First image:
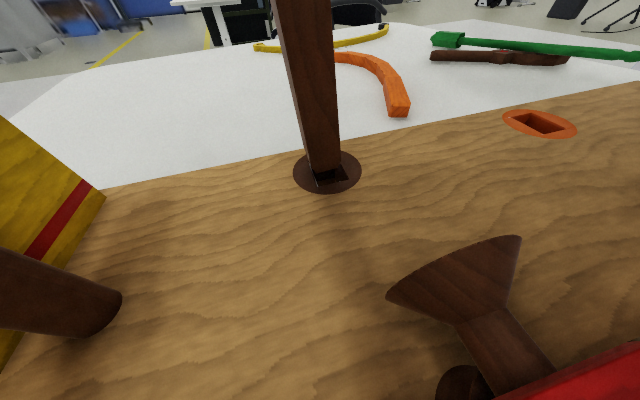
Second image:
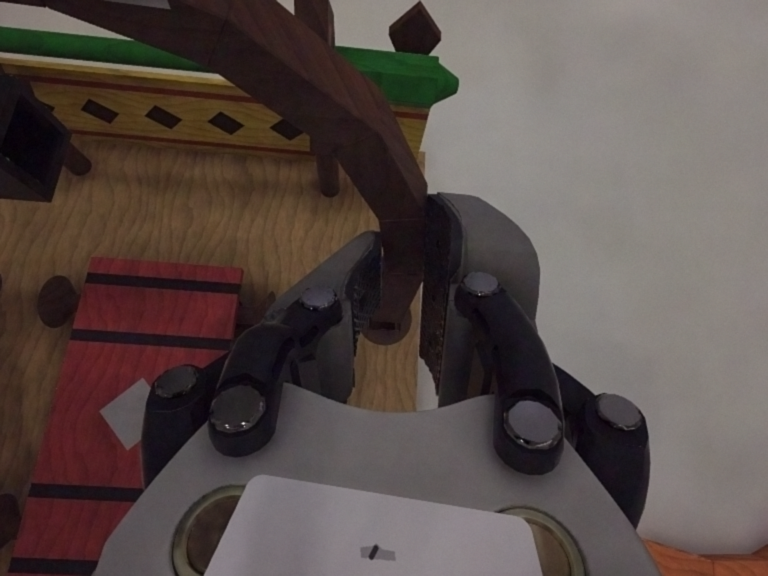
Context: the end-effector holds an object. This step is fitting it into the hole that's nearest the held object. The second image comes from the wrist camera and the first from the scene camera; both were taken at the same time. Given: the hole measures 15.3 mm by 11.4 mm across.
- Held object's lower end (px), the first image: (322, 161)
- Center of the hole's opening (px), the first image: (326, 169)
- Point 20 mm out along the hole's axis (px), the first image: (324, 122)
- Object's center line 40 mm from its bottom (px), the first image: (302, 29)
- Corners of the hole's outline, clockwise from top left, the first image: (308, 160), (335, 155), (347, 178), (317, 185)
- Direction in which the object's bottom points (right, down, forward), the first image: [0.13, 0.65, 0.75]
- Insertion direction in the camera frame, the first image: [0.06, 0.66, 0.75]
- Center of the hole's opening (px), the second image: (384, 317)
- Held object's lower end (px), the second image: (386, 313)
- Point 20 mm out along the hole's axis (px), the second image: (387, 308)
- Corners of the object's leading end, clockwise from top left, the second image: (373, 303), (400, 305), (399, 323), (372, 321)
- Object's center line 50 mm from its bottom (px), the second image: (399, 276)
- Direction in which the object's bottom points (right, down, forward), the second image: [-0.10, 0.35, 0.93]
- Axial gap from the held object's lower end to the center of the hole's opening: 4 mm
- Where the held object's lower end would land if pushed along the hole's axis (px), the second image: (385, 315)
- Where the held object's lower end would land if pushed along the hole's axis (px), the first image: (323, 169)
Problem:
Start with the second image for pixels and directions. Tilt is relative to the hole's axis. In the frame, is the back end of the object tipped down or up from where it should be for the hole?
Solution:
up
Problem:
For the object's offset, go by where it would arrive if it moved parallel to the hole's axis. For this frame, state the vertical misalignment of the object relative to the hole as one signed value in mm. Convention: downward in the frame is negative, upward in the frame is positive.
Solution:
+1 mm
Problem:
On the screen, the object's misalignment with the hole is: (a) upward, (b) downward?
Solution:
(a) upward
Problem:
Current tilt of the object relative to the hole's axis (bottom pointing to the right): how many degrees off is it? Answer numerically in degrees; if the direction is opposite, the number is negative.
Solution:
-1
